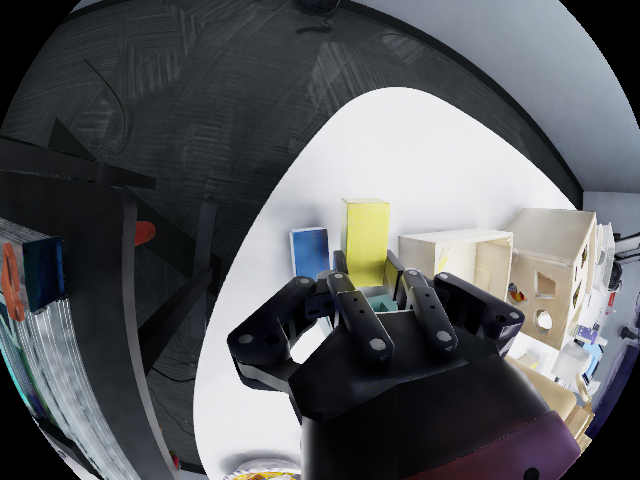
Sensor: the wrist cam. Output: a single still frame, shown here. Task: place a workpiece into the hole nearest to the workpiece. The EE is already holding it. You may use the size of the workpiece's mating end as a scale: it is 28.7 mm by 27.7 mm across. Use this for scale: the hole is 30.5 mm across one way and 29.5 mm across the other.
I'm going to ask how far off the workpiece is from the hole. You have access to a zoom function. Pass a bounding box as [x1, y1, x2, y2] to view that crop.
[200, 160, 440, 400]
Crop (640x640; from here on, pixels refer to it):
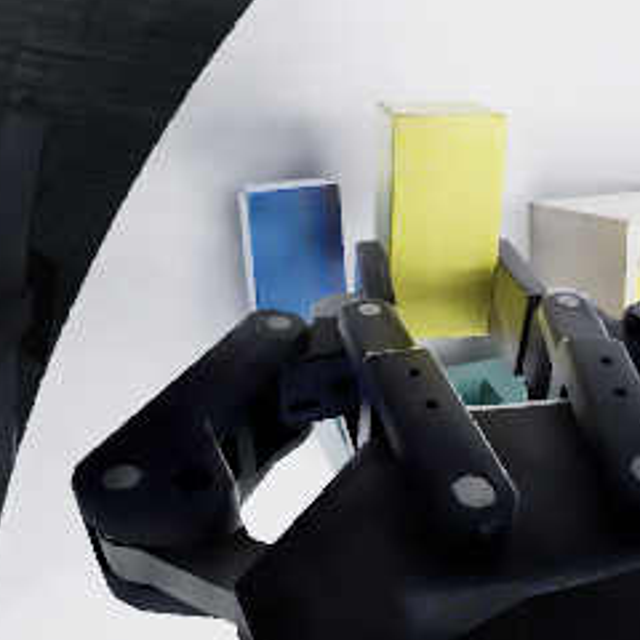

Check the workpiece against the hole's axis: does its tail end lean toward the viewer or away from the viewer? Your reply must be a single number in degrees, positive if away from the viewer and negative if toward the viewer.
4

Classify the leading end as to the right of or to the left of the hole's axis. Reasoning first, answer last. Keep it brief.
Leading end at [427, 316], hole at [461, 410]
Gap along the axis ≈ 36.2 mm
Pushed straight in, it lands at [420, 415]
Its miss has a component of 41.0 px to the left
Scale that way ≈ 3.15 px/mm
Offset = 41.0 / 3.15 = 13.0 mm
=> Left

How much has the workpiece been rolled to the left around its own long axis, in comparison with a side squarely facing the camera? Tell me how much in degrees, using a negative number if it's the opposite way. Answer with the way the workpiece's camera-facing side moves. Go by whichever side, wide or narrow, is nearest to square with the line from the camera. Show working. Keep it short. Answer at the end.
Across its leading end, its midline runs from [378, 319] to [475, 313]
Square to the camera, that would run from [377, 313] to [477, 319]
So it's rolled about 14° to the right
=> -14

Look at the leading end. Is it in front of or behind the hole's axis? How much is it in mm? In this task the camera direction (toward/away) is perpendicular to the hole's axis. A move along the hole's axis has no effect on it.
4.0 mm in front

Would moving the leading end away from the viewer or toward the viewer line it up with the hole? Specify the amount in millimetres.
4.0 mm away

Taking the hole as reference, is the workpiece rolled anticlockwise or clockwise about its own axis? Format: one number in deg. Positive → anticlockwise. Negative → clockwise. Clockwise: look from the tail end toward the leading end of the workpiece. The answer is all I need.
-10
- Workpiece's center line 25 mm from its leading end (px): [432, 233]
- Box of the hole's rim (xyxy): [401, 376, 525, 450]
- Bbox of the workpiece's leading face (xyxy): [371, 294, 489, 342]
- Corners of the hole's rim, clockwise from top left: [401, 393], [484, 376], [525, 427], [434, 450]
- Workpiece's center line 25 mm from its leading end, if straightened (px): [432, 235]
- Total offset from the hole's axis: 13.6 mm
